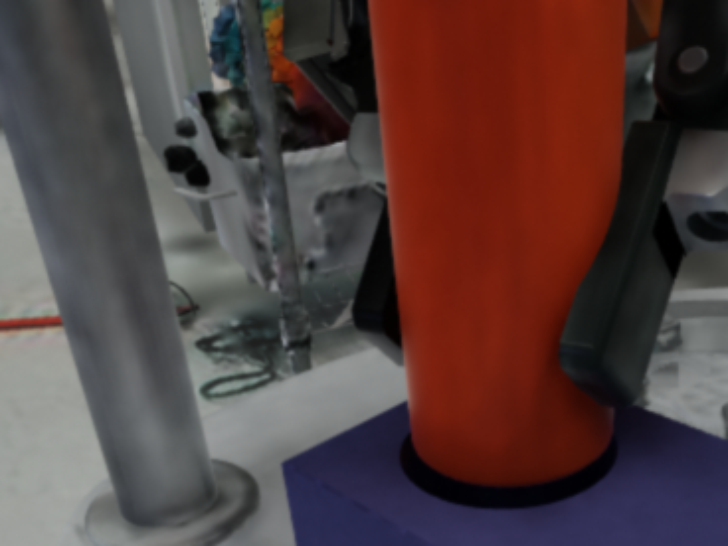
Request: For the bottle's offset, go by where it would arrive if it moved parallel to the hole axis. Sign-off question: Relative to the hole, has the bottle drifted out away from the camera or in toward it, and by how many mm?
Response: Out away from the camera, 2.6 mm
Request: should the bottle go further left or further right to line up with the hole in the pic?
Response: further left
